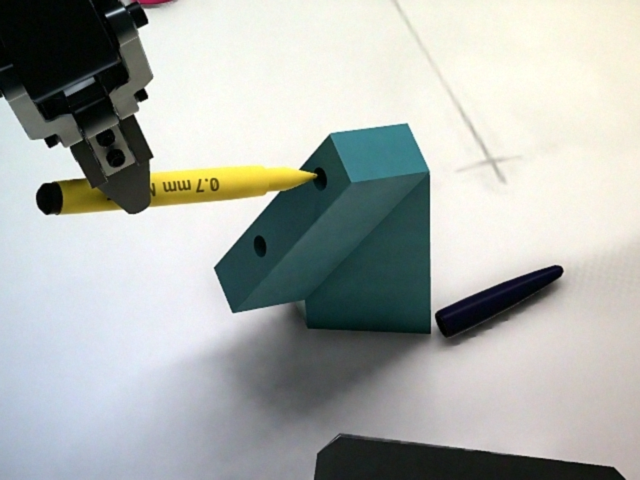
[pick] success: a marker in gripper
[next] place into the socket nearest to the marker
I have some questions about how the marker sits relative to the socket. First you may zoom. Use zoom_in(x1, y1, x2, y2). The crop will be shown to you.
zoom_in(240, 120, 360, 240)
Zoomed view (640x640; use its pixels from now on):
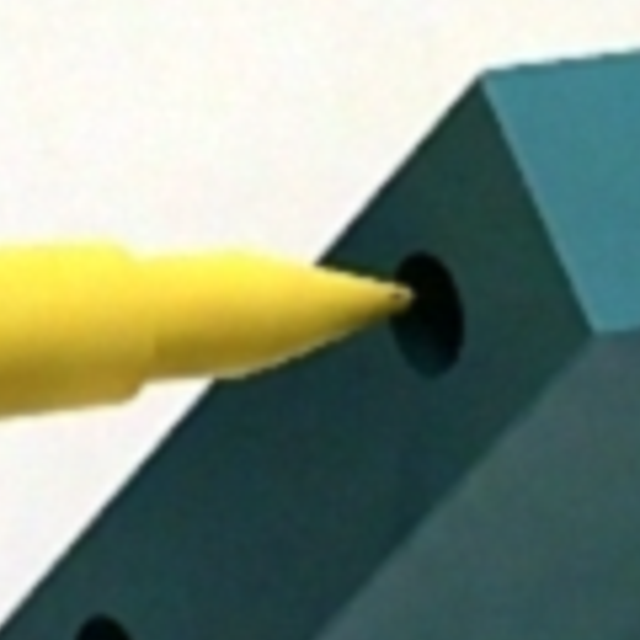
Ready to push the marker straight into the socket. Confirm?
No. Tilt the marker's back end 3° down in the image, pivoting on its leading end. Move the marker 1 mm down in the image and 1 mm away from the camera. Then guide it straight in.
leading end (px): (414, 297)
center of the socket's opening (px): (426, 315)
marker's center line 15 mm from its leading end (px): (208, 315)
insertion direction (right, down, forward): [0.81, -0.14, 0.57]
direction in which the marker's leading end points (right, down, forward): [0.83, -0.09, 0.55]
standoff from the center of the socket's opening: 1 mm
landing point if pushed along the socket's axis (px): (434, 294)
